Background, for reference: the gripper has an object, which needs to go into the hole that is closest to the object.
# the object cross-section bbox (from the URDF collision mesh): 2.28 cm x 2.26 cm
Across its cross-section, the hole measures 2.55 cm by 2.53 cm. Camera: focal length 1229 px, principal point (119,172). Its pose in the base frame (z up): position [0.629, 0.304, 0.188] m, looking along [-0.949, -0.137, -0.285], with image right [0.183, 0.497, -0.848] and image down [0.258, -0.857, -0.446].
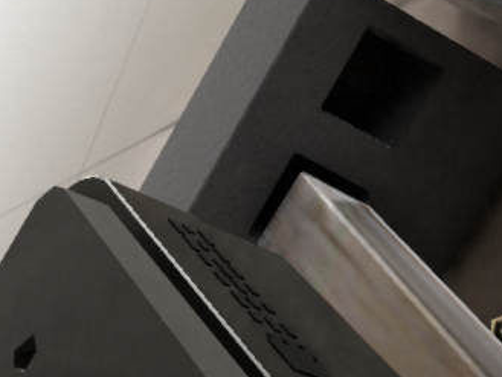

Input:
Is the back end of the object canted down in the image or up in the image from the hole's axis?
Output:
down
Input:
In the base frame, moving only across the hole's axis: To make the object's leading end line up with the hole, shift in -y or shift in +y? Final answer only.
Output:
+y
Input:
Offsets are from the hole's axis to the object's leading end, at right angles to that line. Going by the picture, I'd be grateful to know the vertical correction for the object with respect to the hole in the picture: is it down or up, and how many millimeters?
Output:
Up, 1 mm
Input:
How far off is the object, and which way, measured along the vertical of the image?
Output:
1 mm toward the bottom
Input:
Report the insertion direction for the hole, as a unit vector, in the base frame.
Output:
[-1.00, 0.00, 0.00]
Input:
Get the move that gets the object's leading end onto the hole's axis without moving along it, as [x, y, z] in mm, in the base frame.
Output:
[0.0, 1.6, -0.6]
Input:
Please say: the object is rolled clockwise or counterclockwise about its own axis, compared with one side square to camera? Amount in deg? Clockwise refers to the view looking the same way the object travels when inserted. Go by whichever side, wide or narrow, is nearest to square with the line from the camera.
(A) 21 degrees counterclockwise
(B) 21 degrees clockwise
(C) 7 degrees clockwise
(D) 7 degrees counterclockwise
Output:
A
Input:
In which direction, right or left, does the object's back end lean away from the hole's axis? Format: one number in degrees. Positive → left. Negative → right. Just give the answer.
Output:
+2
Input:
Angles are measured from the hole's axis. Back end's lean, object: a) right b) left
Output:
b
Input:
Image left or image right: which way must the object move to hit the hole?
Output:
Image right
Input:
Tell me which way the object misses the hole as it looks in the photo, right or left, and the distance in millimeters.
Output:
Left, 1 millimeter
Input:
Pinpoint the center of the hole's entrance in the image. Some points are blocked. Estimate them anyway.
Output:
(309,213)
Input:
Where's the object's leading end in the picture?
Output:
(314,225)
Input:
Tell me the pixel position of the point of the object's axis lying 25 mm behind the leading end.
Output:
(344,262)
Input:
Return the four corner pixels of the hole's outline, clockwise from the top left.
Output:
(294,151), (371,192), (323,273), (246,234)
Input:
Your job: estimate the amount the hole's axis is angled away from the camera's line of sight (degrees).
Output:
26 degrees
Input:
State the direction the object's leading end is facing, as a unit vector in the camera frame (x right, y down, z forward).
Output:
[-0.14, -0.32, 0.94]
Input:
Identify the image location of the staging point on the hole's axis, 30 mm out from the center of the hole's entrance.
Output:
(350,248)
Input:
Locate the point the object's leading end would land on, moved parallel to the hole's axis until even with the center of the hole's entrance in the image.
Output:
(304,217)
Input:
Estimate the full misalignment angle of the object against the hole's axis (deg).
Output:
4 degrees
